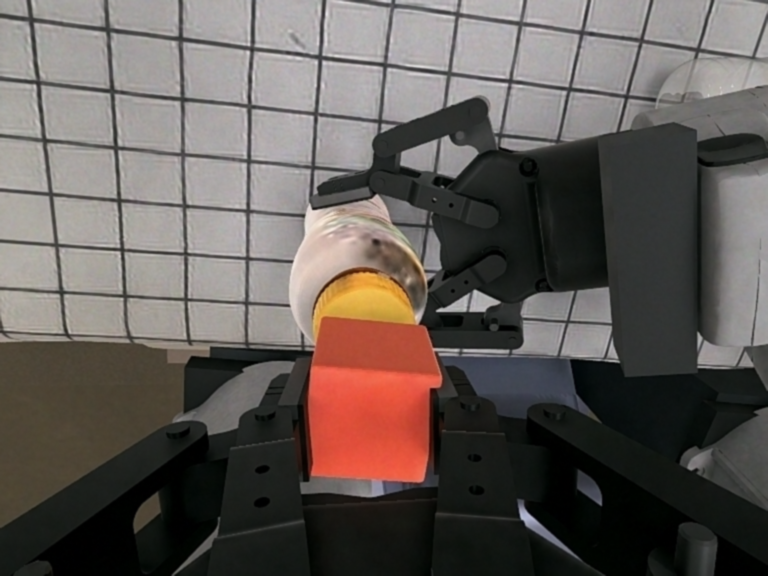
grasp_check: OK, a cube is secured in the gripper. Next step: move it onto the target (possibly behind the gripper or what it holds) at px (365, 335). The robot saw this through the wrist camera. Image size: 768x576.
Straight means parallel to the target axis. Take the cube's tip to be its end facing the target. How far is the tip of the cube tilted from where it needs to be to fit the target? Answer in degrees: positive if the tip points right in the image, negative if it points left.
+3°
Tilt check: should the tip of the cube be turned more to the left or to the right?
left
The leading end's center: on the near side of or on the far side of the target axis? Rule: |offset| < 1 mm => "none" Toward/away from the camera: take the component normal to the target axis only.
Far side
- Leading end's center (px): (368, 366)
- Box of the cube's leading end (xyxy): [313, 314, 426, 414]
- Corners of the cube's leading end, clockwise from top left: (321, 314), (426, 324), (412, 414), (313, 407)
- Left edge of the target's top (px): (314, 343)
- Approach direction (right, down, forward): [-0.10, -0.34, 0.93]
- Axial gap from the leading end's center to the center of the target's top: 14.2 mm
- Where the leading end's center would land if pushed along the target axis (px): (365, 347)
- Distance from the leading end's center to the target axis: 5.2 mm
